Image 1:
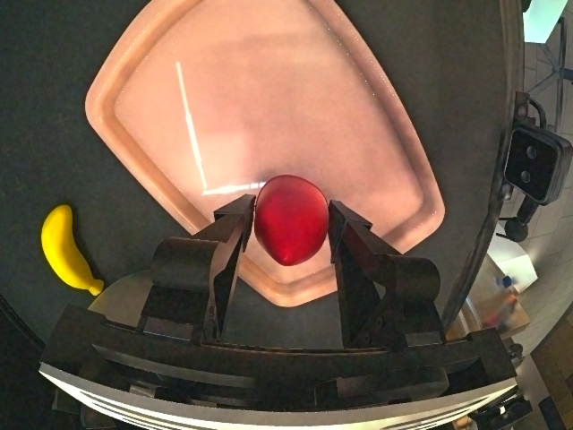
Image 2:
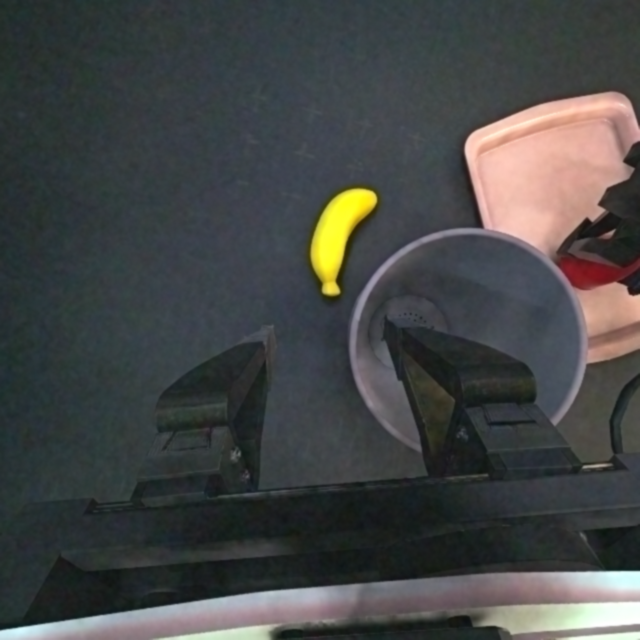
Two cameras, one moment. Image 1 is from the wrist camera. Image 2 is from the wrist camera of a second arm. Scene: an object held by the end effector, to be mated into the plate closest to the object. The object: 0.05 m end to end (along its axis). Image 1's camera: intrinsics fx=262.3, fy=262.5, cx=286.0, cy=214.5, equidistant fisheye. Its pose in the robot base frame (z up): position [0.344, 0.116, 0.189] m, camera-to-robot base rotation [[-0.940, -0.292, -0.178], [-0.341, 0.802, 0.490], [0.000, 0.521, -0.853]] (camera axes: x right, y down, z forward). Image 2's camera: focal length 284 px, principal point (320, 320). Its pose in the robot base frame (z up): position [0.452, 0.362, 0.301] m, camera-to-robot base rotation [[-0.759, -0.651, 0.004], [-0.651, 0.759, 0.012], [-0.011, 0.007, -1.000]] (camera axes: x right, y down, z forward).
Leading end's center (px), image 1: (290, 209)
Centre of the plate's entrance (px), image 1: (275, 155)
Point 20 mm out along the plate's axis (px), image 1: (273, 168)
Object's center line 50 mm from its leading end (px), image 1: (292, 259)
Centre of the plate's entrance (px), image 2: (579, 230)
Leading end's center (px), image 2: (581, 265)
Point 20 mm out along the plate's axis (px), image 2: (602, 222)
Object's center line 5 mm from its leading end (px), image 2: (587, 263)
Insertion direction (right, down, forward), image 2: [0.01, -0.01, 1.00]
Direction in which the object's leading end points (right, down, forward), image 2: [-0.04, 0.10, 0.99]
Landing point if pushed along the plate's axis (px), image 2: (575, 266)
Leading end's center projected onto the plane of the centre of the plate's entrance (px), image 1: (289, 204)

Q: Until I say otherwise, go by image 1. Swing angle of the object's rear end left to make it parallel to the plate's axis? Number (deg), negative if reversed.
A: 0

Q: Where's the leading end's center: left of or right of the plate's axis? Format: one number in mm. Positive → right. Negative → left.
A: 9

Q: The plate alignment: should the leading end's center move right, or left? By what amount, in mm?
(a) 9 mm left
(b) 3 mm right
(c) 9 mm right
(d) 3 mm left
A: a

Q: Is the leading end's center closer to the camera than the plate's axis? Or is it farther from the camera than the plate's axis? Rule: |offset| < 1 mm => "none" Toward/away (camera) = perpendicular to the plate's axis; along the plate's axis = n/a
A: Farther

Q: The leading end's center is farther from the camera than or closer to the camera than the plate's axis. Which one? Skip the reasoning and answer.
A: Farther

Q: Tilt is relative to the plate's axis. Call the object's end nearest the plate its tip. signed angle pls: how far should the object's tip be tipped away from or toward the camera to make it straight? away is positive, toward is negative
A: -7°

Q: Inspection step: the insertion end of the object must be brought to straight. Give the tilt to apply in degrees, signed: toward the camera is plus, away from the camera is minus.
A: 7°

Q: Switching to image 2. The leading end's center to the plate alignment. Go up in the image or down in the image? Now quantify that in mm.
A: Up, 29 mm

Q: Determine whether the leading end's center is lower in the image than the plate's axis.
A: Yes
